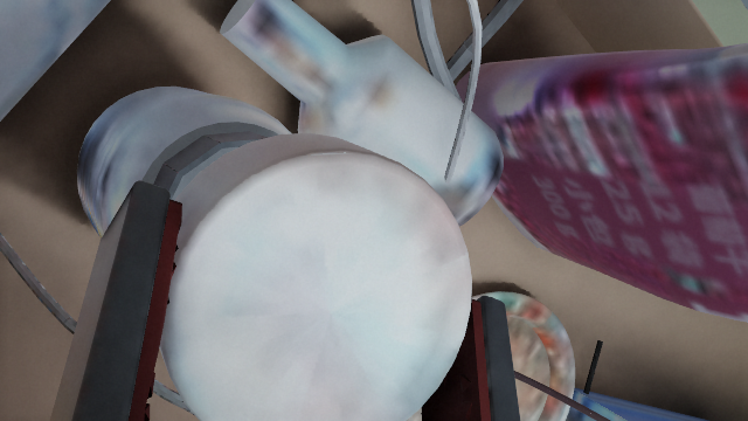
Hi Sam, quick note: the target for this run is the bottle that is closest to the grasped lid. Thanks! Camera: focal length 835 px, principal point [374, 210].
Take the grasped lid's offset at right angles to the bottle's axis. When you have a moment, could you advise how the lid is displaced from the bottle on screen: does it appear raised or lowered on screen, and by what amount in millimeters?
Raised, 4.0 mm
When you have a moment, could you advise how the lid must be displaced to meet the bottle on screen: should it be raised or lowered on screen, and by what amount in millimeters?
Lowered, 4.0 mm
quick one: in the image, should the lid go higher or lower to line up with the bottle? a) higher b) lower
b
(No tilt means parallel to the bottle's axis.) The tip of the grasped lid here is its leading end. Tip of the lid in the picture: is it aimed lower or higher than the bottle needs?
higher
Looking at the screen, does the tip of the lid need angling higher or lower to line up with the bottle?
Lower
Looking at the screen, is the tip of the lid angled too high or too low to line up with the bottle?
Too high
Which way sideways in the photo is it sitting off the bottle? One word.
left
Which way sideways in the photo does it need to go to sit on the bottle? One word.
right
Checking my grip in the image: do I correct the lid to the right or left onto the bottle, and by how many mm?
Right, 7.9 mm
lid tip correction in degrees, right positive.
-3
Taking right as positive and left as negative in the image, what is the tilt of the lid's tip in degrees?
3°
